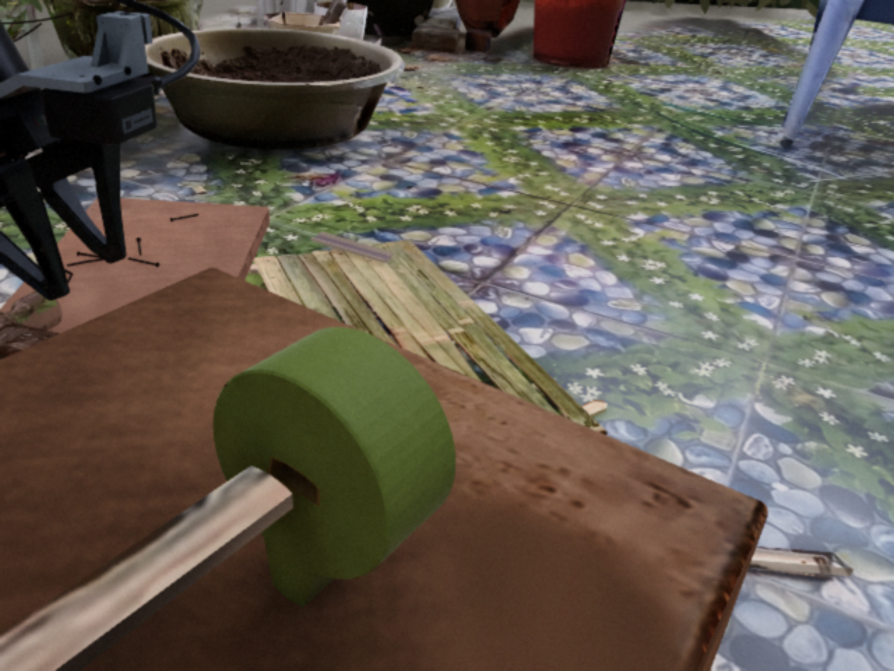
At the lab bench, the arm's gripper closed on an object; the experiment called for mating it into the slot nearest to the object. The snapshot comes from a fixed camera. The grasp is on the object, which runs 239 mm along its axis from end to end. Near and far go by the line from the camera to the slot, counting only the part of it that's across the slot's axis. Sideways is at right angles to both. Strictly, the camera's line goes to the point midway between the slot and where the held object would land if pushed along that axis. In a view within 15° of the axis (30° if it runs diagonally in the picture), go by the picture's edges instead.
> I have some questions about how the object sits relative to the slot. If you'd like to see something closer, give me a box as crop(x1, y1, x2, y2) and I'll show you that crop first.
crop(130, 400, 350, 620)
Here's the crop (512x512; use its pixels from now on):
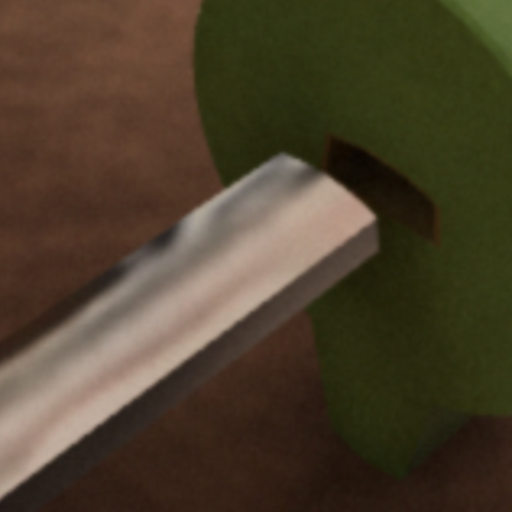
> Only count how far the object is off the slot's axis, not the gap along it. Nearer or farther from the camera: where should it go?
nearer
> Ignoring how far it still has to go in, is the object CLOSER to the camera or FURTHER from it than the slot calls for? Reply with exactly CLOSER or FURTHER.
FURTHER
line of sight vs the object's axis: 59°
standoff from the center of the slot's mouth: 2.3 mm
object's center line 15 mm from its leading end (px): (202, 285)
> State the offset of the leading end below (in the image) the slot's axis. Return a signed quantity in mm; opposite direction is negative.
-2.0
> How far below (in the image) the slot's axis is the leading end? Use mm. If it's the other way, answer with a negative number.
-2.0
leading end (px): (328, 196)
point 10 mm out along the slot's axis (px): (301, 242)
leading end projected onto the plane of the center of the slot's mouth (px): (346, 183)
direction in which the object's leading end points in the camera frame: [0.57, -0.38, 0.73]
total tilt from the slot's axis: 1°
